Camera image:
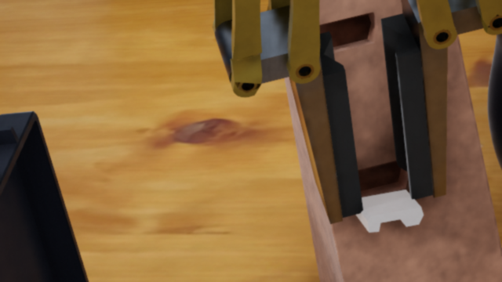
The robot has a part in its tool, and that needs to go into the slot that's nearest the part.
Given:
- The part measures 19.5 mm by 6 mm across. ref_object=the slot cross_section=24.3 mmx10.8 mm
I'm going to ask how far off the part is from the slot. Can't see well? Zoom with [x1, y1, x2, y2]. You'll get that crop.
[290, 110, 440, 260]
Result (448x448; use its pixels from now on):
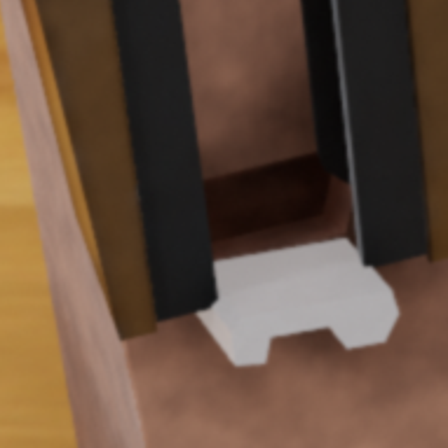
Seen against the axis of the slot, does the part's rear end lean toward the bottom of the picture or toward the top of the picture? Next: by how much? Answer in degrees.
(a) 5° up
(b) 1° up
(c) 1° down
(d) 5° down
d
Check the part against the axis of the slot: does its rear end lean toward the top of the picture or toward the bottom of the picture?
down
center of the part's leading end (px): (272, 275)
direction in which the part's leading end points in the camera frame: [-0.16, -0.25, 0.96]
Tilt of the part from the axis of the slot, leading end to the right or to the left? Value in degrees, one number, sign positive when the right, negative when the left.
-2
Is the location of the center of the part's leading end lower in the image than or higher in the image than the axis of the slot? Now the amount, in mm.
5.7 mm lower
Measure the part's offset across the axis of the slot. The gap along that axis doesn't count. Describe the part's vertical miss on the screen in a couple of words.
Too far down
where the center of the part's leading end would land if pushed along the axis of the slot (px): (255, 258)
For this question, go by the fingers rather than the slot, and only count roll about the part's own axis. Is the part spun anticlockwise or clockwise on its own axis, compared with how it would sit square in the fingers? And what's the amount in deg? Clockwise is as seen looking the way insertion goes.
5° clockwise
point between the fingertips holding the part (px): (267, 220)
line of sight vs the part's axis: 21°
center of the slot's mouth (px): (258, 211)
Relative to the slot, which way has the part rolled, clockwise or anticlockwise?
clockwise
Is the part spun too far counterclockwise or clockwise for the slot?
Clockwise
